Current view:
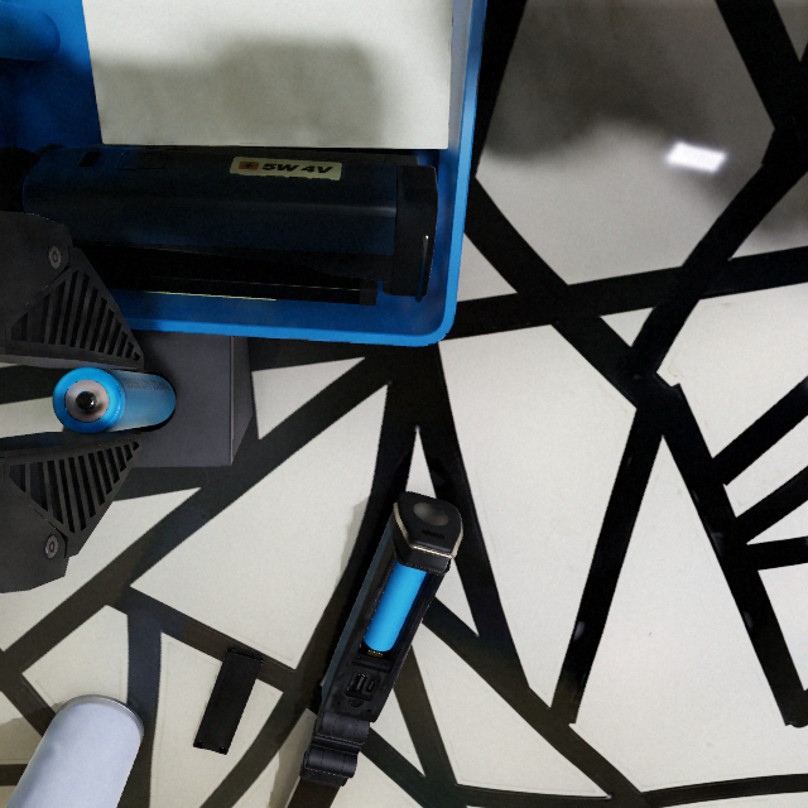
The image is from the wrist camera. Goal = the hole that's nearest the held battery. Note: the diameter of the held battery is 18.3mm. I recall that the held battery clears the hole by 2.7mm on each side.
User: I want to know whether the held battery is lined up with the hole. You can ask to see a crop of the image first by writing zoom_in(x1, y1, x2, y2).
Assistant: zoom_in(60, 320, 210, 470)
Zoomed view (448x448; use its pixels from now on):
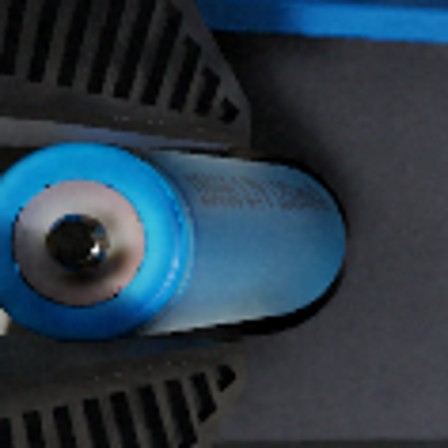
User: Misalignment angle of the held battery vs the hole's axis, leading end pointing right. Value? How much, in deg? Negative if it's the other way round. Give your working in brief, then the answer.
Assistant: Leading end at (268, 239)
50 mm back along its center line: (137, 241)
If it were straight, that would be at (194, 238)
The difference has a component of 57.6 px left
At about 10.94 px/mm, that's 57.6 / 10.94 = 5.3 mm
Its back end leans asin(5.3 / 50) = 6° that way, so its leading end points right
Final answer: 6
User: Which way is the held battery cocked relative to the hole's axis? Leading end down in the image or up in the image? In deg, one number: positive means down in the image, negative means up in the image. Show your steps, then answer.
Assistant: Leading end at (268, 239)
50 mm back along its center line: (137, 241)
If it were straight, that would be at (194, 238)
The difference has a component of 2.8 px down in the image
At about 10.21 px/mm, that's 2.8 / 10.21 = 0.3 mm
Its back end leans asin(0.3 / 50) = 0° that way
Final answer: 0
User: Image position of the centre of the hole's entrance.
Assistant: (253, 243)
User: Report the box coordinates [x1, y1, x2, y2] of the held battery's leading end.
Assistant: [189, 164, 346, 315]
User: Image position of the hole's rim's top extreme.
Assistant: (253, 150)
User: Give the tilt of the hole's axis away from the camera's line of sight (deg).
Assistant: 8
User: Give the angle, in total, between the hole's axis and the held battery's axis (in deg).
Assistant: 6
